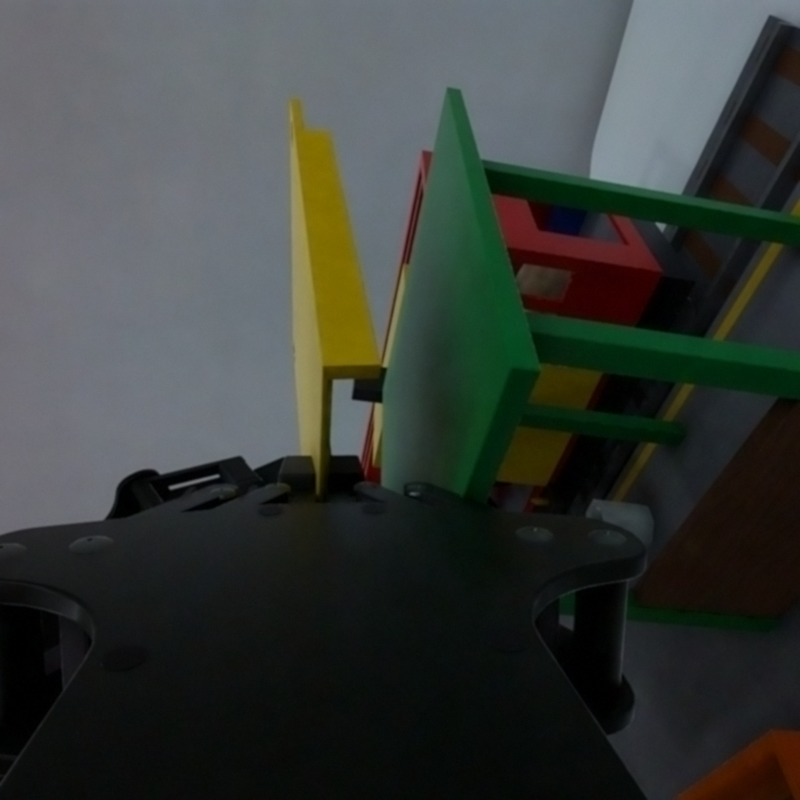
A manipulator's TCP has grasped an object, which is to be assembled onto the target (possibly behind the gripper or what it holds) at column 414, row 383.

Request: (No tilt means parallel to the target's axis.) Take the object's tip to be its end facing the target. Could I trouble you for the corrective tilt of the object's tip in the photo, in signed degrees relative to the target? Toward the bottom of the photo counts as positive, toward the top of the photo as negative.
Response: +9°
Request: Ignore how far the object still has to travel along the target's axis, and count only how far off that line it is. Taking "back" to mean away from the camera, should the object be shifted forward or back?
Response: back
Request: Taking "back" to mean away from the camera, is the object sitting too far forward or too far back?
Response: too far forward
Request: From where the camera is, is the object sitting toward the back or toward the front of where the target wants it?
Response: front
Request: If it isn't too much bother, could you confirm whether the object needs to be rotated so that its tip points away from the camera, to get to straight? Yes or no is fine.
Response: No
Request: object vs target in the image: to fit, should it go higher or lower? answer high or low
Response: high
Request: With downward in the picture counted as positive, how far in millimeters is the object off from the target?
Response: +0.8 mm
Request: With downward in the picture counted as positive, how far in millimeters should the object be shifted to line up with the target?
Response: -0.8 mm
